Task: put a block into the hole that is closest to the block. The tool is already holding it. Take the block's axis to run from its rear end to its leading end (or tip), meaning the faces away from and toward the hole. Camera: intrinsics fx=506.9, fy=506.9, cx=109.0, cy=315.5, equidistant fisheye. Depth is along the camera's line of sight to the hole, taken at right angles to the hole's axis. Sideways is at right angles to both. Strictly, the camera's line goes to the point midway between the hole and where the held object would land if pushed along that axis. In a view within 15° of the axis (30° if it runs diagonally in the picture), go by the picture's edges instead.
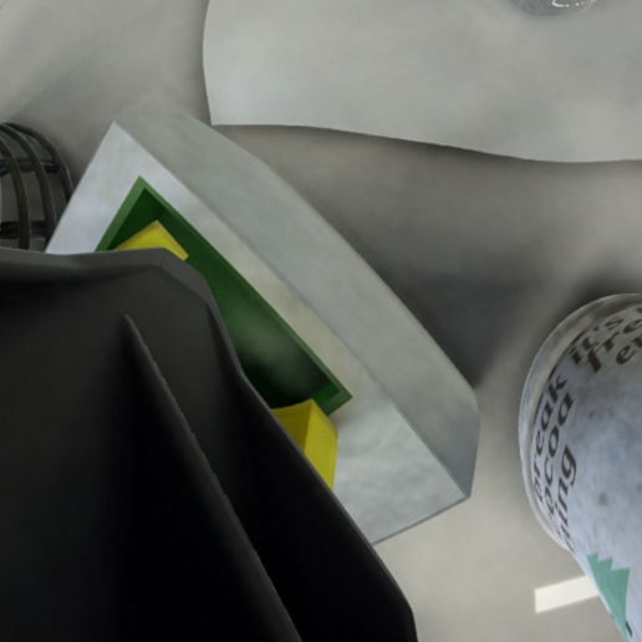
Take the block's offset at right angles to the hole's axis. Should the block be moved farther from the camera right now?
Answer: Yes
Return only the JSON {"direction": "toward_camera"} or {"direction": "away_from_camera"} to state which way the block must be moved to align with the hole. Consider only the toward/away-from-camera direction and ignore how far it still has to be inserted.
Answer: {"direction": "away_from_camera"}
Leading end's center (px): [204, 365]
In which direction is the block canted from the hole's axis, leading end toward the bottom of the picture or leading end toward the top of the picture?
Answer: Up
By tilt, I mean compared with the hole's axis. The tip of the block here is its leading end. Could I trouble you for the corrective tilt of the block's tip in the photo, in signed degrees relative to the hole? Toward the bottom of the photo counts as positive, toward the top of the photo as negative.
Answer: +10°
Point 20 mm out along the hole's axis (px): [153, 362]
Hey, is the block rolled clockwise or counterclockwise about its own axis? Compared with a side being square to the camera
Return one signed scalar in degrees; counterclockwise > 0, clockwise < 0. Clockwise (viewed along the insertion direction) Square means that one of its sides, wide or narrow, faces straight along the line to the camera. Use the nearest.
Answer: -21
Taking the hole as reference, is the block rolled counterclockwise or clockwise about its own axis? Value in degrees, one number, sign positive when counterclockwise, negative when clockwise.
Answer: -8
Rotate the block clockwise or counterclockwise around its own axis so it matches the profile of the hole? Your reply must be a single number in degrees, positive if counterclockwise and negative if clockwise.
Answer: 8
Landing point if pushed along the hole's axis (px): [222, 350]
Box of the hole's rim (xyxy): [88, 186, 340, 458]
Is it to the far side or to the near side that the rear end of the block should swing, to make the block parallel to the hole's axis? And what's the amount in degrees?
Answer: 11 degrees to the far side
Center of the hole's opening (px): [201, 328]
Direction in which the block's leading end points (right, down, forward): [0.42, -0.37, 0.83]
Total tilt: 15 degrees
